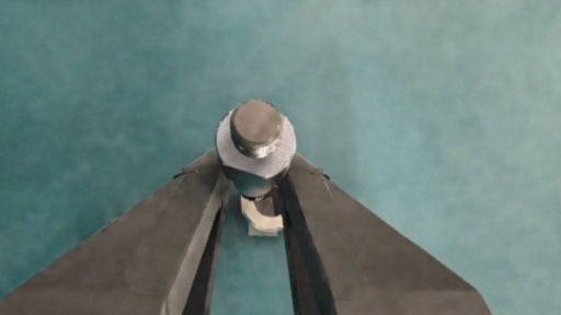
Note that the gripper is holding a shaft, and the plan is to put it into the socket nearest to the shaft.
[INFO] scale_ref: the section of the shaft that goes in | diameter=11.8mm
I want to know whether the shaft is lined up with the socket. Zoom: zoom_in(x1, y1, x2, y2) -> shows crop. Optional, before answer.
zoom_in(200, 100, 340, 240)
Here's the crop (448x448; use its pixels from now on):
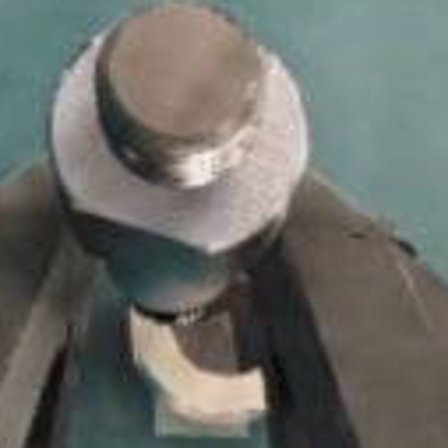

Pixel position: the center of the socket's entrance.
x=228, y=316

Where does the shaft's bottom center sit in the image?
x=170, y=282

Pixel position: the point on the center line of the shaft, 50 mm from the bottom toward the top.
x=178, y=152

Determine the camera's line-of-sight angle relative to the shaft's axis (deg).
12°

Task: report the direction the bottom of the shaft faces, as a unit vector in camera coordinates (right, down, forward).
[-0.08, 0.29, 0.95]

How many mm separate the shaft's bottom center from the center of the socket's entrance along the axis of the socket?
Can't tell exactly when looking along the axis: about 0 to 10 mm. A side view would settle it.

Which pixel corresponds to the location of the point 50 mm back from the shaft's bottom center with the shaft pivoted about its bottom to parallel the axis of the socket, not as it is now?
x=182, y=129

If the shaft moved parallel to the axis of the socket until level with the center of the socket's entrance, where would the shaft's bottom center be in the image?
x=169, y=297

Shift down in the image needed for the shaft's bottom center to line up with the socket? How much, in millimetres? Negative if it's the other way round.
2.3

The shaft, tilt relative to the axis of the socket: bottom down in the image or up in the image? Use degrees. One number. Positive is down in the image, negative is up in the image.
-2

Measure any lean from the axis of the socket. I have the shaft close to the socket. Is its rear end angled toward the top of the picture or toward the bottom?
Bottom

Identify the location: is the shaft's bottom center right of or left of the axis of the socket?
Left

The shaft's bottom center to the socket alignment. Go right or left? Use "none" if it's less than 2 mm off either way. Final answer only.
Right

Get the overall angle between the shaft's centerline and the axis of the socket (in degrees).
2°
